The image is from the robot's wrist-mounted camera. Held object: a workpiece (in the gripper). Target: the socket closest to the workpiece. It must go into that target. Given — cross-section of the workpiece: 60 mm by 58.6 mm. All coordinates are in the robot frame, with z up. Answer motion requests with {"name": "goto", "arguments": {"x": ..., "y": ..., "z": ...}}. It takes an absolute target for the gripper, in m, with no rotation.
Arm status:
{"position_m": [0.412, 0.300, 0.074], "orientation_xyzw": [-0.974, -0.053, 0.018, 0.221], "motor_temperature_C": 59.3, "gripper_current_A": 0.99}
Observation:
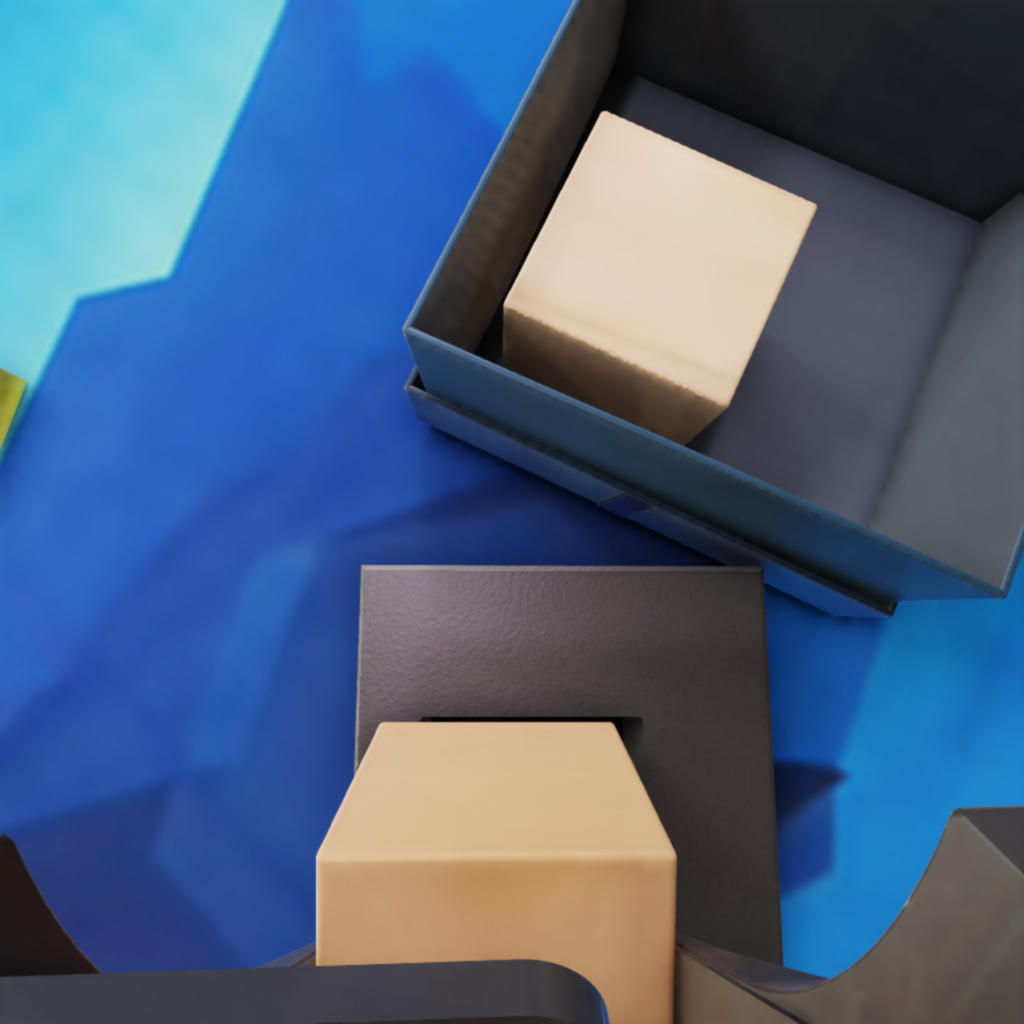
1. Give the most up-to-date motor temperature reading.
59.3 C

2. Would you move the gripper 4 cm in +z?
{"name": "goto", "arguments": {"x": 0.412, "y": 0.300, "z": 0.114}}
